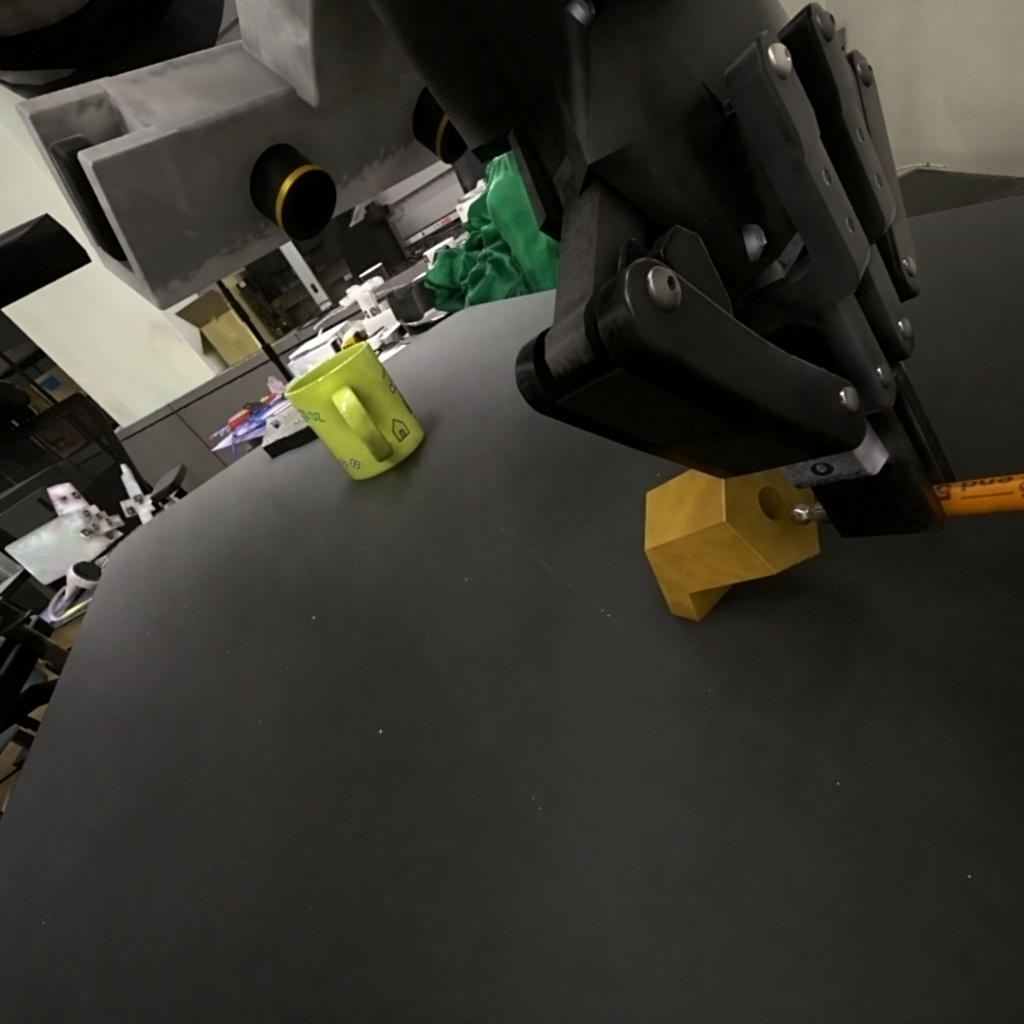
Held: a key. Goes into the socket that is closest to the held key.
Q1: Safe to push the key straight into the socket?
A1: Not yet. Swing the key's back end 12.5° up in the image and 7.4° towards the camera, pivoting on its leading end. Move the key 5.5 mm up in the image and 3.0 mm towards the camera. Then slide it straight in.
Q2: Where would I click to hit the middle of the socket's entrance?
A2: (772, 503)
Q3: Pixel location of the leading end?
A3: (793, 515)
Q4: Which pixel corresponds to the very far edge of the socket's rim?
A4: (783, 499)
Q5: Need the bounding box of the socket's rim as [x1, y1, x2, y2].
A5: [758, 486, 785, 521]
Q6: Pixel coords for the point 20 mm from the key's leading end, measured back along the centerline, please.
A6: (871, 507)
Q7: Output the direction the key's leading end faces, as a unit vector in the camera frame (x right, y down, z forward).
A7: [-0.56, 0.12, 0.82]
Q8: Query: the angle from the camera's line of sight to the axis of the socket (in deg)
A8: 54.7
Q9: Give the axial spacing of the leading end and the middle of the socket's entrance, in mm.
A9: 2.5
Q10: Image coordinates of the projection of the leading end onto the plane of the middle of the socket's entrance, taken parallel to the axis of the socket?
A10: (785, 518)
